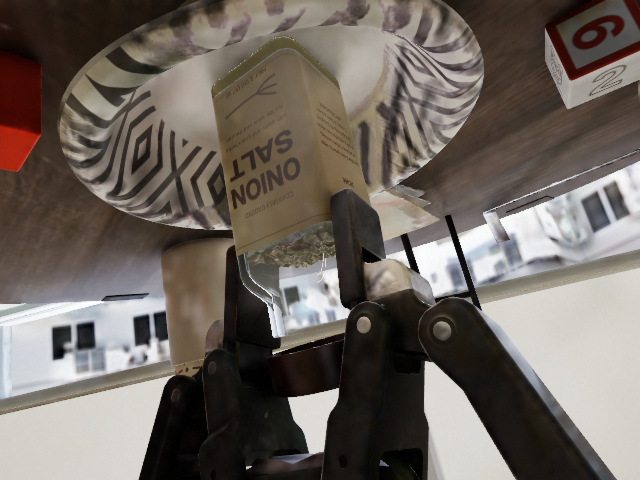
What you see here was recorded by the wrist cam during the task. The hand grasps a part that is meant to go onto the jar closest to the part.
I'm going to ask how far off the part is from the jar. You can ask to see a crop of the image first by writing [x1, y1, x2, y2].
[220, 260, 400, 440]
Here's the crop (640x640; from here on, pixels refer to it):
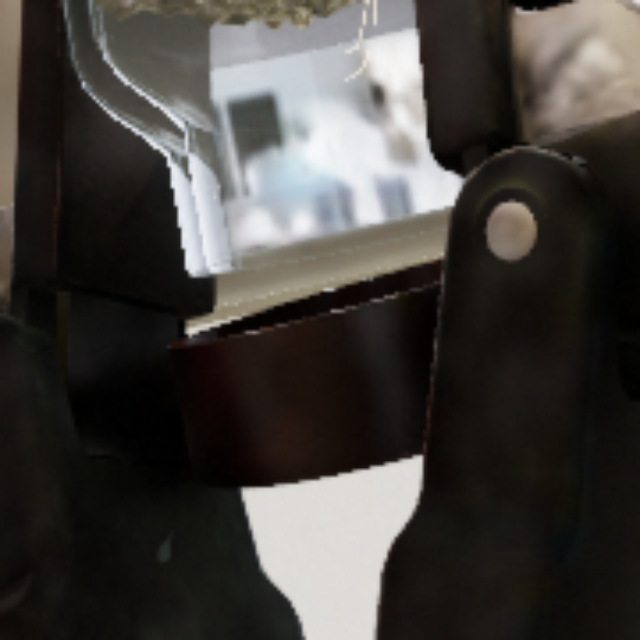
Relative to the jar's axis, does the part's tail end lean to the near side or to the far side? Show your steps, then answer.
If it were straight, the part would be seen about 89° from end-on
It's seen about 93° from end-on
Its tail end leans 93 - 89 = 4° to the far side, so its leading end points to the near side
Answer: Far side
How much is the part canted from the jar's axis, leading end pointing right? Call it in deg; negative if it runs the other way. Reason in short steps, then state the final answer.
Leading end at (391, 282)
10 mm back along its center line: (419, 387)
If it were straight, that would be at (414, 389)
The difference has a component of 5.7 px right
At about 10.6 px/mm, that's 5.7 / 10.6 = 0.5 mm
Its tail end leans asin(0.5 / 10) = 3° that way, so its leading end points left
Answer: -3
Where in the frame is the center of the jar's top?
(383, 234)
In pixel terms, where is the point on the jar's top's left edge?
(189, 276)
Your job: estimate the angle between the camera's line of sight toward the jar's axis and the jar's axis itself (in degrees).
87
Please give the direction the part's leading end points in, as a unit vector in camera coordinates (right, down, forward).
[-0.26, -0.94, 0.20]
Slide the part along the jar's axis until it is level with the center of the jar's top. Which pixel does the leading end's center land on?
(381, 233)
